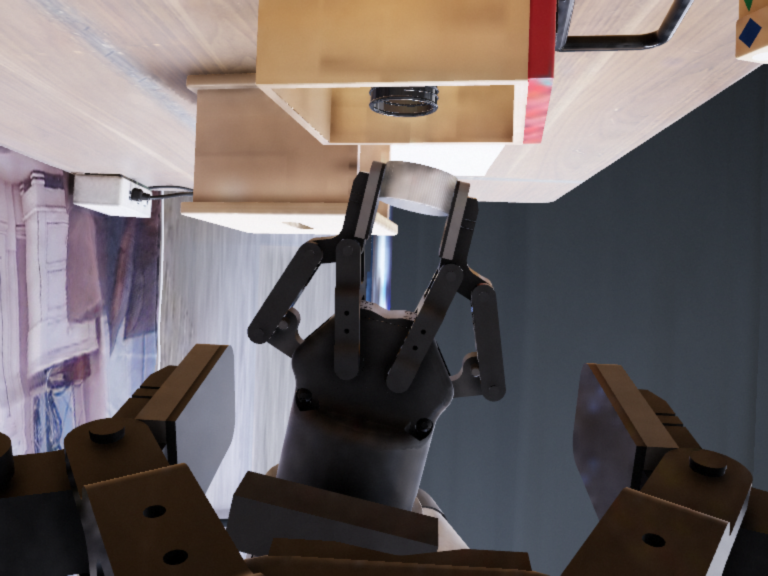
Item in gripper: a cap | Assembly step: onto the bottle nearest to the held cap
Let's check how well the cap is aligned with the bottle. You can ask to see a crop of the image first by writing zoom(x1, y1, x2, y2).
zoom(350, 70, 510, 230)
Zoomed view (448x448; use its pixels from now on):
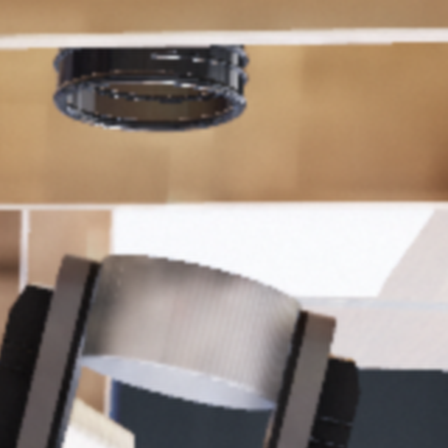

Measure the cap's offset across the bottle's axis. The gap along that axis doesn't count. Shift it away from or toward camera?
Toward

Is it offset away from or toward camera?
Away

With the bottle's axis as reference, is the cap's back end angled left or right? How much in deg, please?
left, 11.6°

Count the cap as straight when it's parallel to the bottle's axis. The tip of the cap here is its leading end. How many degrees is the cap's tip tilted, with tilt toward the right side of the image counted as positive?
11.6°

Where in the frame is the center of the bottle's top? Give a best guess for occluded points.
(149, 108)

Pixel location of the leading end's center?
(201, 283)

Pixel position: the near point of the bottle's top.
(148, 81)

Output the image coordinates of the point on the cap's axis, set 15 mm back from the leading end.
(181, 365)

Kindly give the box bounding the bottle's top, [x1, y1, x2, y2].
[51, 81, 245, 133]

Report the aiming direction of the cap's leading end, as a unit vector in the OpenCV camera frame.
[0.23, -0.97, 0.01]

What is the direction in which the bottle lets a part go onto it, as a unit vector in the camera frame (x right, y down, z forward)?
[0.03, -1.00, 0.02]

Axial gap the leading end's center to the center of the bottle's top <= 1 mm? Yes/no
no

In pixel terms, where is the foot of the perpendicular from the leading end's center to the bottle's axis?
(144, 259)

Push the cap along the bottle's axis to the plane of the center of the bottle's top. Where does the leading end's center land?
(206, 141)
